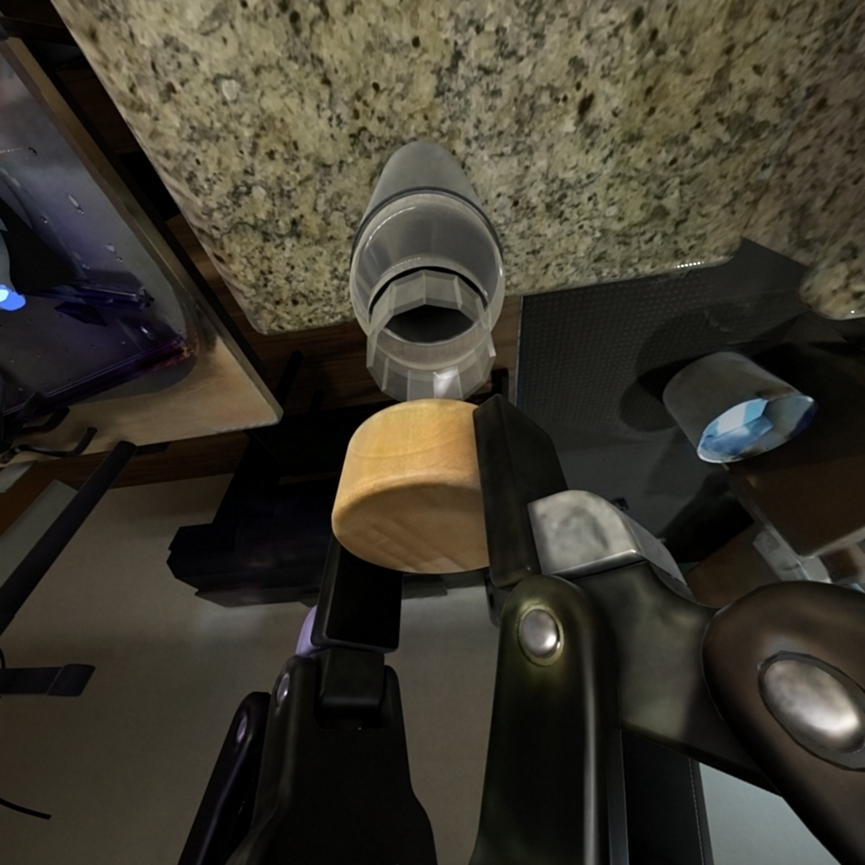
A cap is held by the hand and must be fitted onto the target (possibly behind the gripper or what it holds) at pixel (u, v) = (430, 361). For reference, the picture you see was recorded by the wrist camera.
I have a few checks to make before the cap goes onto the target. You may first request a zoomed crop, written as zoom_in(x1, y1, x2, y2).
zoom_in(170, 260, 540, 630)
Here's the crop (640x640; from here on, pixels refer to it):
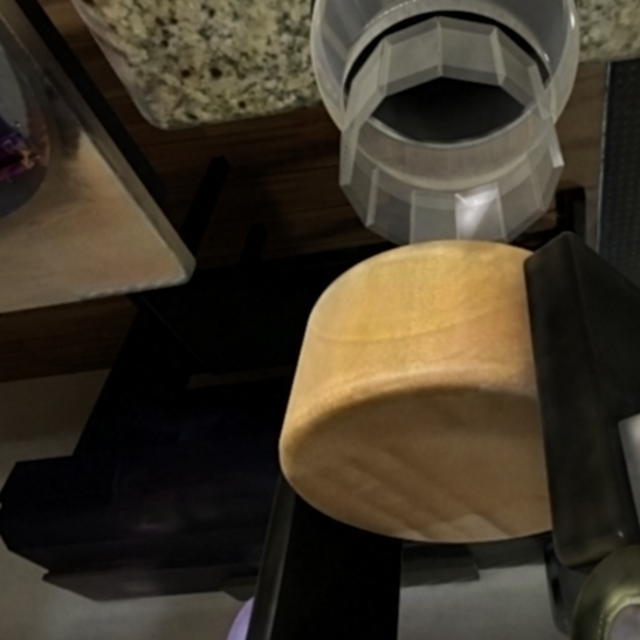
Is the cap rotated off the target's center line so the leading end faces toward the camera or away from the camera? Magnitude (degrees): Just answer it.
Away, 1 degree
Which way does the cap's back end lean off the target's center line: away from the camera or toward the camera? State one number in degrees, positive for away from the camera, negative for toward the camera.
-1
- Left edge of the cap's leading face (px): (311, 353)
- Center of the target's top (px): (450, 175)
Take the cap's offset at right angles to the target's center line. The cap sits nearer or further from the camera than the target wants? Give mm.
Further, 12 mm.
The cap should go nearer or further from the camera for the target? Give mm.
Nearer, 12 mm.
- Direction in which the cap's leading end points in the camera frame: [0.00, -0.72, 0.69]
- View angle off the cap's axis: 52 degrees
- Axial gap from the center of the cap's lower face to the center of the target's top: 33 mm
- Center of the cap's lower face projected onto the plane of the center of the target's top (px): (451, 223)
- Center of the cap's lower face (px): (457, 350)
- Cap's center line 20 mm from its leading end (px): (458, 460)
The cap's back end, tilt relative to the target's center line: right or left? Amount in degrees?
Left, 1 degree
